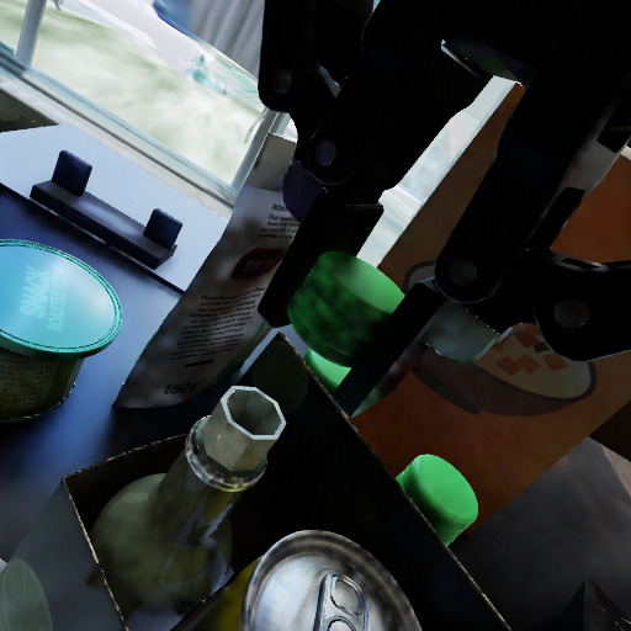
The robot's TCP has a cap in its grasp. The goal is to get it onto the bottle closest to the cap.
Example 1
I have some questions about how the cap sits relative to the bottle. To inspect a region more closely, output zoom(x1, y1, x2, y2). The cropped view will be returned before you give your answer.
zoom(140, 200, 460, 520)
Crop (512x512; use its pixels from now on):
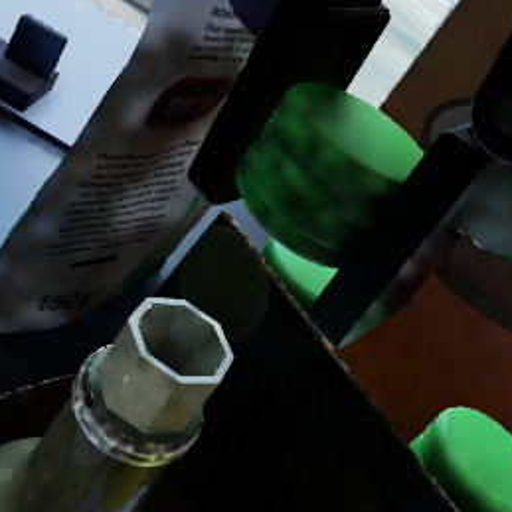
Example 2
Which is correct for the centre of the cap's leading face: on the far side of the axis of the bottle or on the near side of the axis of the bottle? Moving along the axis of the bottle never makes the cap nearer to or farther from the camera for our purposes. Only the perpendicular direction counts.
near side
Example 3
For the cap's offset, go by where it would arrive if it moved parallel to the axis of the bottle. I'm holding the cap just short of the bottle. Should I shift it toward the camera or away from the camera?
I should shift it away from the camera.
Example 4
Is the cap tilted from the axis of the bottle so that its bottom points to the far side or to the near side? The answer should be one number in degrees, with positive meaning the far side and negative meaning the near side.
0
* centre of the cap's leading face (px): (304, 216)
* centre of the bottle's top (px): (183, 338)
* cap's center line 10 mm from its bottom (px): (339, 167)
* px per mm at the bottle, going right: 5.6
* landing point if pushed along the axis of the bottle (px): (200, 361)
